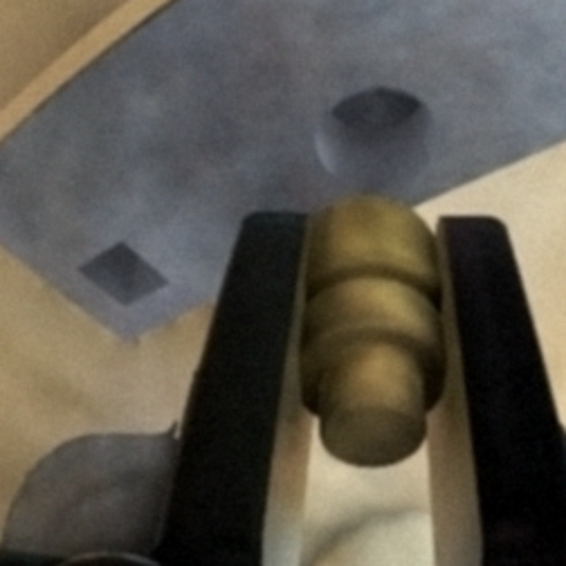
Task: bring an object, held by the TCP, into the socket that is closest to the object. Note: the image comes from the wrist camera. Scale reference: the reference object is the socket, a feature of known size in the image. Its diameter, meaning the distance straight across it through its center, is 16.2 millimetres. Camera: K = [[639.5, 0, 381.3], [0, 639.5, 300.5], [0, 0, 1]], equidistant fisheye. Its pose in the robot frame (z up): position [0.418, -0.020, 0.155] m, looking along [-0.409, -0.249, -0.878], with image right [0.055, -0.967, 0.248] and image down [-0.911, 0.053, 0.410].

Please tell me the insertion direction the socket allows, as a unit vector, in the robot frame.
[0.42, -0.16, -0.89]
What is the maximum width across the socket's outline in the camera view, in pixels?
123 px
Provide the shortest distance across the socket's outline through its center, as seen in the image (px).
102 px
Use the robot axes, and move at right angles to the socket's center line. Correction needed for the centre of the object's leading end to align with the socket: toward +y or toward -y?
-y
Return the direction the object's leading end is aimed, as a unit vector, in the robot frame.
[0.24, -0.19, -0.95]
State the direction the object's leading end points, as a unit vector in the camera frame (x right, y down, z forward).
[-0.04, -0.62, 0.78]
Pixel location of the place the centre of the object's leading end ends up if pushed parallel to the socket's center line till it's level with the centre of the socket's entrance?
(362, 143)
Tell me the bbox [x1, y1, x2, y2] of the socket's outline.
[315, 86, 438, 189]
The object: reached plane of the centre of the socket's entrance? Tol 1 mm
No
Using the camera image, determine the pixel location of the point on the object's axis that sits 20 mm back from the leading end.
(370, 398)
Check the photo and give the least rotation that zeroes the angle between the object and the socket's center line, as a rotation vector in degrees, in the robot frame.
[1, -10, 2]
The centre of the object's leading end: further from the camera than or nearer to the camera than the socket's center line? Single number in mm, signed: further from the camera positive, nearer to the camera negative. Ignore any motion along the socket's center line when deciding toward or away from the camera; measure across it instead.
0.4
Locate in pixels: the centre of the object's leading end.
(365, 258)
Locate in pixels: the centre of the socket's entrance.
(377, 140)
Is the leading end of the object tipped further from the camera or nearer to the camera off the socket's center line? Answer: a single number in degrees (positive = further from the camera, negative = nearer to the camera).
11
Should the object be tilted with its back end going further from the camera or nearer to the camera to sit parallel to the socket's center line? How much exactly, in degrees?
Further, 11°
